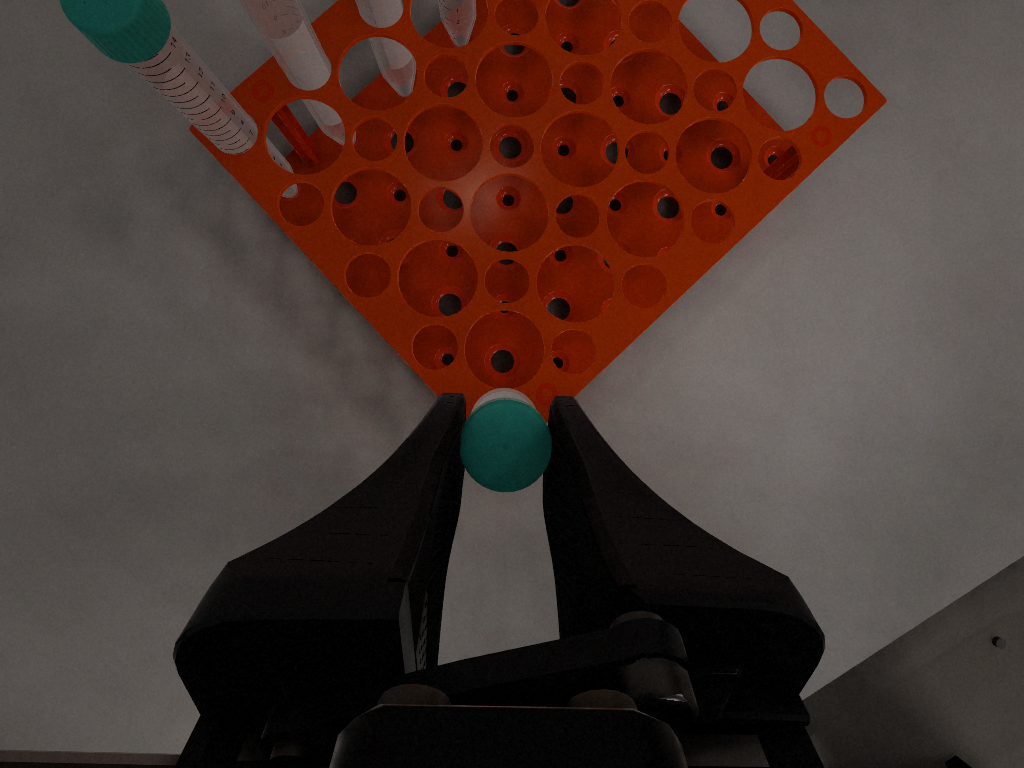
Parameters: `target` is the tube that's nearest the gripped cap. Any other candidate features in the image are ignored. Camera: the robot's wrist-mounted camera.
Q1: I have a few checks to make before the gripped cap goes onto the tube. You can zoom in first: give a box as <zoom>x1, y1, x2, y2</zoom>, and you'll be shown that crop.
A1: <zoom>380, 340, 590, 550</zoom>
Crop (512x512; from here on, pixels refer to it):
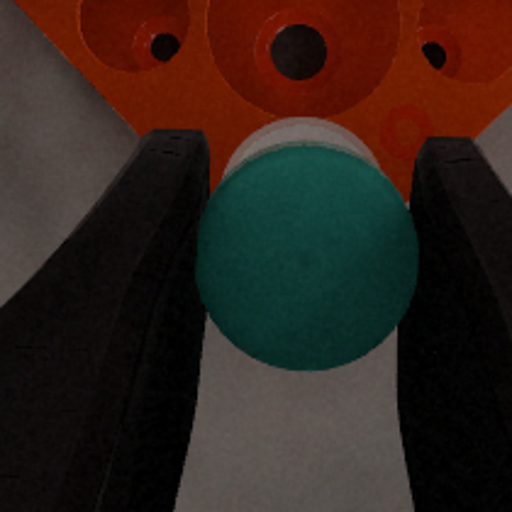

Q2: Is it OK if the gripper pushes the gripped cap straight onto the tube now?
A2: Not yet. Shift the gripped cap 4.6 mm up in the image. Then guide it straight on.
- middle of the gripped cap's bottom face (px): (305, 248)
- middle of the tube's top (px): (303, 200)
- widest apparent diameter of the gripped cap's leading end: 219 px
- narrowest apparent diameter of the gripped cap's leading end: 216 px
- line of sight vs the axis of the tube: 2°
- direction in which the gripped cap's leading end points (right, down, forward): [-0.02, 0.03, 1.00]
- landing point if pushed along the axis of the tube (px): (305, 246)
